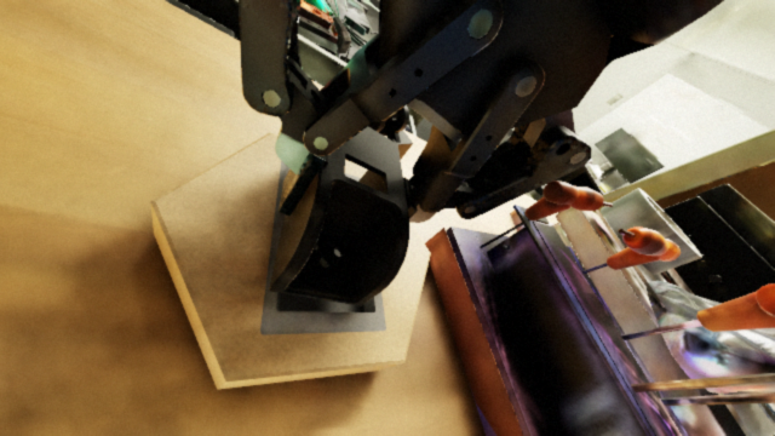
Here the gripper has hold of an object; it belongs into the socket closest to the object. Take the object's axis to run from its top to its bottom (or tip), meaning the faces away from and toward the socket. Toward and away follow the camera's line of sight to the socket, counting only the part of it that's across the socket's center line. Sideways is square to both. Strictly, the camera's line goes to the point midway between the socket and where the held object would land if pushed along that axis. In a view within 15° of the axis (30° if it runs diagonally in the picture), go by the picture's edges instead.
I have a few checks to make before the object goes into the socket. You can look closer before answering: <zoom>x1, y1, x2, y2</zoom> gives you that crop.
<zoom>110, 90, 410, 390</zoom>
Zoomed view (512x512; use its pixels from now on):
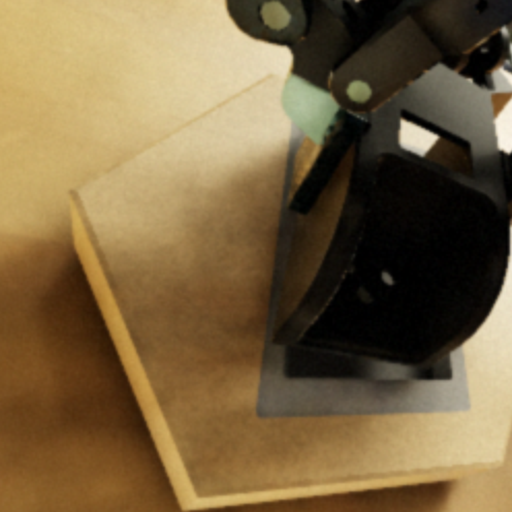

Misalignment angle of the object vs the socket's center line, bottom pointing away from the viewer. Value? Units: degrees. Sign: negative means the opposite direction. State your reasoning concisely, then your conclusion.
If it were straight, the object would be seen about 39° from end-on
It's seen about 42° from end-on
Its top leans 42 - 39 = 3° away from the viewer, so its bottom points toward the viewer
So: -3

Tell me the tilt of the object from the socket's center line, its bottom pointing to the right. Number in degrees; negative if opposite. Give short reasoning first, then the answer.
Bottom at (368, 233)
30 mm back along its center line: (416, 179)
If it were straight, that would be at (410, 178)
The difference has a component of 6.0 px to the right
At about 3.64 px/mm, that's 6.0 / 3.64 = 1.6 mm
Its top leans asin(1.6 / 30) = 3° that way, so its bottom points to the left
So: -3

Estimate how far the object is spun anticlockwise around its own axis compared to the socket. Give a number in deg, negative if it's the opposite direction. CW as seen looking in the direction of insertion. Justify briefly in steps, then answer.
Across its bottom, its midline runs from (298, 210) to (427, 253)
Matched to the socket, that would run from (297, 216) to (427, 248)
So it's rolled about 5° clockwise
So: -5

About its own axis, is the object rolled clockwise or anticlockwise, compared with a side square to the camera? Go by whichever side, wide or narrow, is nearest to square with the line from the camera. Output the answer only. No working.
Anticlockwise
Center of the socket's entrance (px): (374, 246)
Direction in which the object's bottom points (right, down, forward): [-0.60, 0.52, 0.61]
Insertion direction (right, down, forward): [-0.54, 0.53, 0.65]
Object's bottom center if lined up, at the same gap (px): (378, 241)
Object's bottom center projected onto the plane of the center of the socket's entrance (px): (364, 238)
